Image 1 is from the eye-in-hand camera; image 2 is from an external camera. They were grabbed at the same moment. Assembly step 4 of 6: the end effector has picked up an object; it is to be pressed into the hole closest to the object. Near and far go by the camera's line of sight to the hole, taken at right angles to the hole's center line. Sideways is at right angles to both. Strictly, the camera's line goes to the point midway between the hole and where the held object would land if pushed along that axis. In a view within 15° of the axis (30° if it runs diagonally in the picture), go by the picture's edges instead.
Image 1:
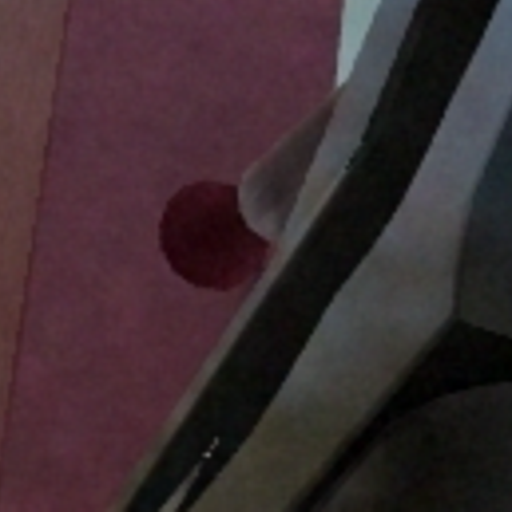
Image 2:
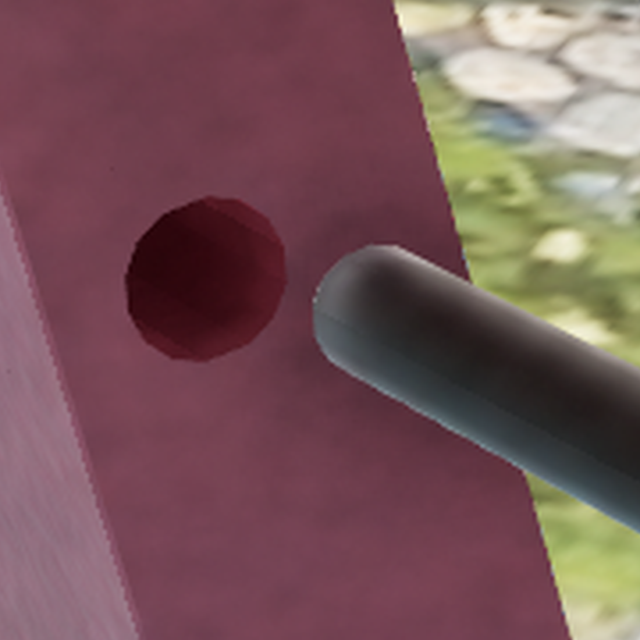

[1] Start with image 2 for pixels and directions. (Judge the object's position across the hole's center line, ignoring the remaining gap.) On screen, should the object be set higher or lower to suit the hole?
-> lower
